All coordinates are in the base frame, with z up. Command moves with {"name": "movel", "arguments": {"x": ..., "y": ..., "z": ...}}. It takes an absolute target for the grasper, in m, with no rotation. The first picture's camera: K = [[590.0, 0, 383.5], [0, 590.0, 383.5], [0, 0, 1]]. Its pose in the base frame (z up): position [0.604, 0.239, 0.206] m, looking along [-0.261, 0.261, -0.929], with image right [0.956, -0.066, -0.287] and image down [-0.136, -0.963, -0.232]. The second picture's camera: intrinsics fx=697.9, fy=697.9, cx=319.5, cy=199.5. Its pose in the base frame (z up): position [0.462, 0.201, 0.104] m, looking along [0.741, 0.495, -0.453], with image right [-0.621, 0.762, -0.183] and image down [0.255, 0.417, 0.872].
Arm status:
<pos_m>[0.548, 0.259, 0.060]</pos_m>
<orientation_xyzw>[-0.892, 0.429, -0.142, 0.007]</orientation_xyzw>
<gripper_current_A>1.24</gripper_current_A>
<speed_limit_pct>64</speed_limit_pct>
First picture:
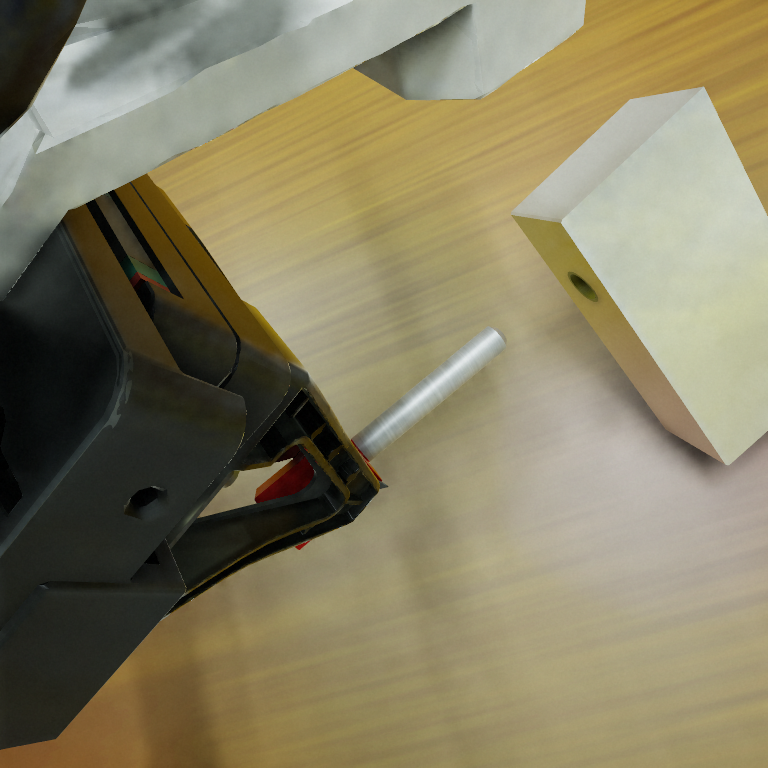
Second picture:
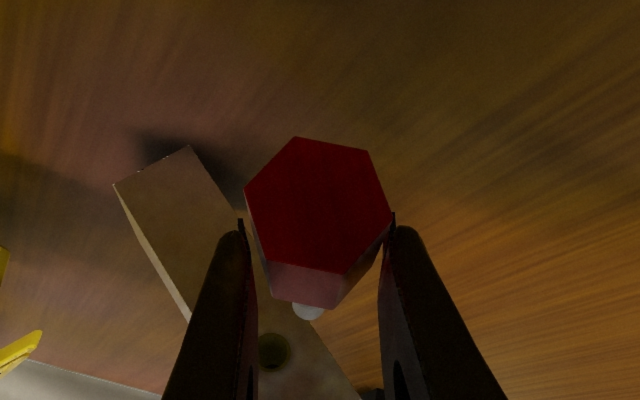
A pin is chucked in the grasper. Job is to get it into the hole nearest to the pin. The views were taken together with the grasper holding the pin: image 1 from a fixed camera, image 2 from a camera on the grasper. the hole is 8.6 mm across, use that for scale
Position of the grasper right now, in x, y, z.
[0.548, 0.259, 0.060]
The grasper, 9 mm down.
{"name": "movel", "arguments": {"x": 0.548, "y": 0.259, "z": 0.051}}
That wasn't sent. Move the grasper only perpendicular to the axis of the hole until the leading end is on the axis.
{"name": "movel", "arguments": {"x": 0.553, "y": 0.253, "z": 0.068}}
